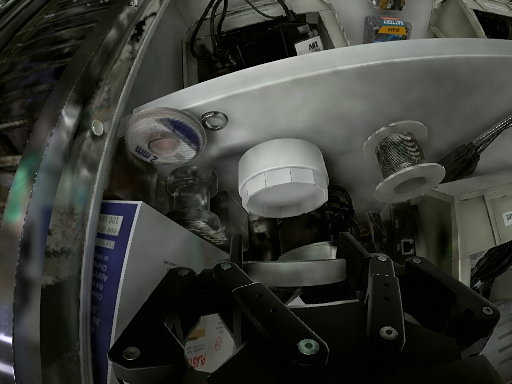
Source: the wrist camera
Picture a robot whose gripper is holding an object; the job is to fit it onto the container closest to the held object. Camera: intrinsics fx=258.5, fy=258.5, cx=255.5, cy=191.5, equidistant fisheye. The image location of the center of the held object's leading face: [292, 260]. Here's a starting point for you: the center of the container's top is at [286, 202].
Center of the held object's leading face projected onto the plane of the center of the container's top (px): [285, 202]
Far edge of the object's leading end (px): [293, 259]
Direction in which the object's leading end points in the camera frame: [-0.01, -0.97, 0.24]
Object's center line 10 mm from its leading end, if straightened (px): [294, 276]
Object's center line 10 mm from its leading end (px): [293, 277]
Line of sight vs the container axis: 67°
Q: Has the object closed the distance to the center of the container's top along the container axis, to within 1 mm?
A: No
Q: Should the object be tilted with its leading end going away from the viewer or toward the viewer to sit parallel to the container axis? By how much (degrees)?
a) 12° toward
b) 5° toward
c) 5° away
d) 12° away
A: d
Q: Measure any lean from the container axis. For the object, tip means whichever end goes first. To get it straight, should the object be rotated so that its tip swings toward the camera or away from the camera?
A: Away from the camera
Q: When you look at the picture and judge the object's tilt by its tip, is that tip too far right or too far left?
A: The tip is too far right.
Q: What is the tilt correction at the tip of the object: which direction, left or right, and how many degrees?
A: Left, 5°
